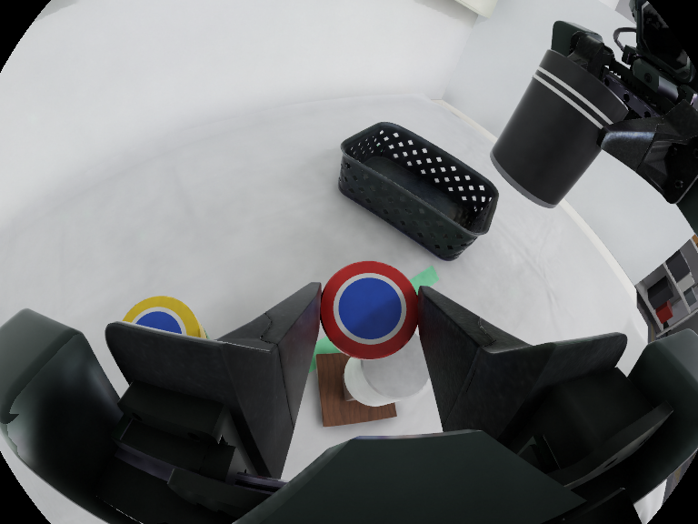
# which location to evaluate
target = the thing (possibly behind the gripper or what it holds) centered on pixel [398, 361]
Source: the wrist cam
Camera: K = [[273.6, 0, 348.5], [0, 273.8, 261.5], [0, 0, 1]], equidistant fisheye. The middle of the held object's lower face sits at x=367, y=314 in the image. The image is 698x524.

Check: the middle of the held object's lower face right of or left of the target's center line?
left
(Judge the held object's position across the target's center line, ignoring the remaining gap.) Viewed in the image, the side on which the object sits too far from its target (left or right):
Left
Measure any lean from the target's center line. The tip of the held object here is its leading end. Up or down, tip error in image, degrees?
Up 12°
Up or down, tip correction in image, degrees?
Down 12°
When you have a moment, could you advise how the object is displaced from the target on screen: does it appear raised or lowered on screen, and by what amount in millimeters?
Raised, 15 mm
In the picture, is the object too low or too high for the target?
It's too high in the picture.
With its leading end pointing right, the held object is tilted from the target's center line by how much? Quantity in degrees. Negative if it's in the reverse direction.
+11
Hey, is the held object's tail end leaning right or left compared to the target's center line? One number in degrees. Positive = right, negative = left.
-11
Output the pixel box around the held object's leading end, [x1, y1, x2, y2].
[321, 270, 412, 360]
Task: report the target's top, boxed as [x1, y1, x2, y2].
[361, 325, 432, 399]
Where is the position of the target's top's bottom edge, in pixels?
x=400, y=399
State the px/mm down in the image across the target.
1.9
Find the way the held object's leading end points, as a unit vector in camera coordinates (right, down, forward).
[-0.01, 0.38, 0.93]
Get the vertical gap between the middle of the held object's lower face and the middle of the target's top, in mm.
23 mm
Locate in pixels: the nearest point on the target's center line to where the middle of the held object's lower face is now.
x=418, y=348
